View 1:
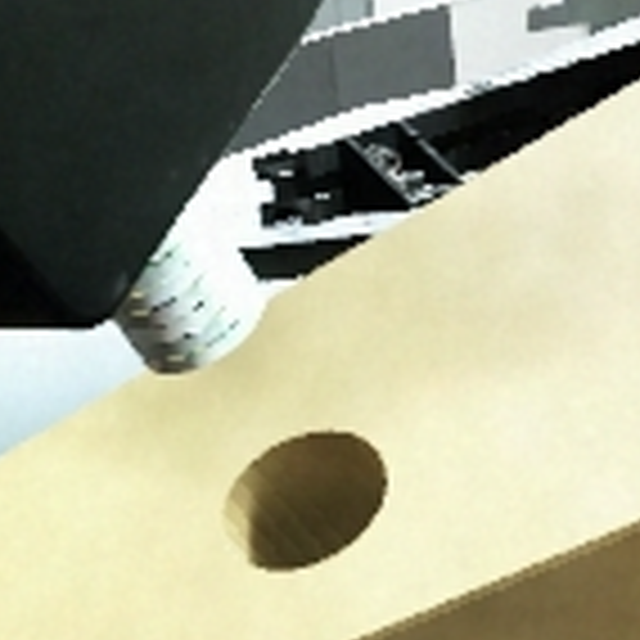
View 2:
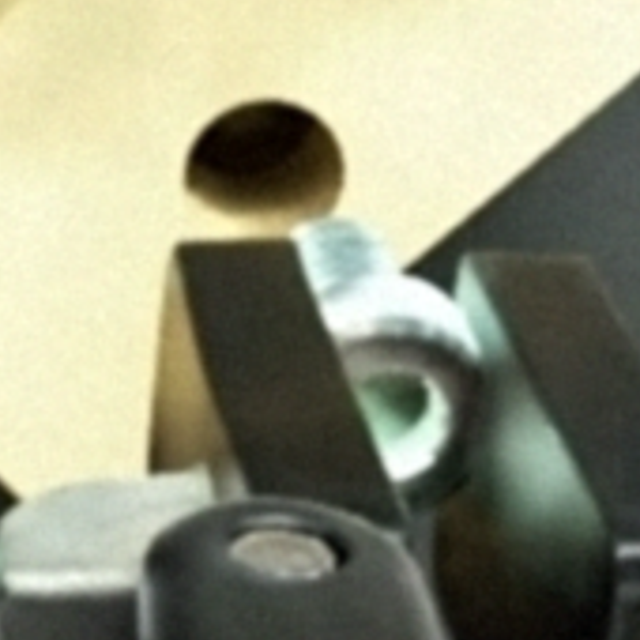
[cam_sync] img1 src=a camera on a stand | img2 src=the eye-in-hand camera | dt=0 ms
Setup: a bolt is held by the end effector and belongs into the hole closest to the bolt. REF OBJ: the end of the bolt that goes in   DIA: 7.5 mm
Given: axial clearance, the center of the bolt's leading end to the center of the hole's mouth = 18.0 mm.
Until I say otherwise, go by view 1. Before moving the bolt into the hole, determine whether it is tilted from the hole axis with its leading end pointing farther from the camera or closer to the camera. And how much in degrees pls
Closer, 3°
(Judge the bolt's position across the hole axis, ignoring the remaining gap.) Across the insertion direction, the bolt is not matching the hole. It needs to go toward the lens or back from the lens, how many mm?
Back from the lens, 1.4 mm.
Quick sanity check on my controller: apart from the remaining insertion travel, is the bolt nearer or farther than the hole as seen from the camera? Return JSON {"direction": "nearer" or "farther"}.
{"direction": "nearer"}
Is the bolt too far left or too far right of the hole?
right
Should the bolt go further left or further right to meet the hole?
left
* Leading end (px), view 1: [199, 324]
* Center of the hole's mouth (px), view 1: [300, 499]
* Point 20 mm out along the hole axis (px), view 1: [147, 311]
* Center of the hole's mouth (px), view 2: [264, 175]
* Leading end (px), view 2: [333, 273]
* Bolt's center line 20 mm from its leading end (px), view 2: [379, 396]
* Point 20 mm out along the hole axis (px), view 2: [303, 296]
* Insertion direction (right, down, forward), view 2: [-0.02, -0.38, 0.92]
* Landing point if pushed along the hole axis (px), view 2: [295, 165]
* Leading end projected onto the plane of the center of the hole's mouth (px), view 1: [333, 495]
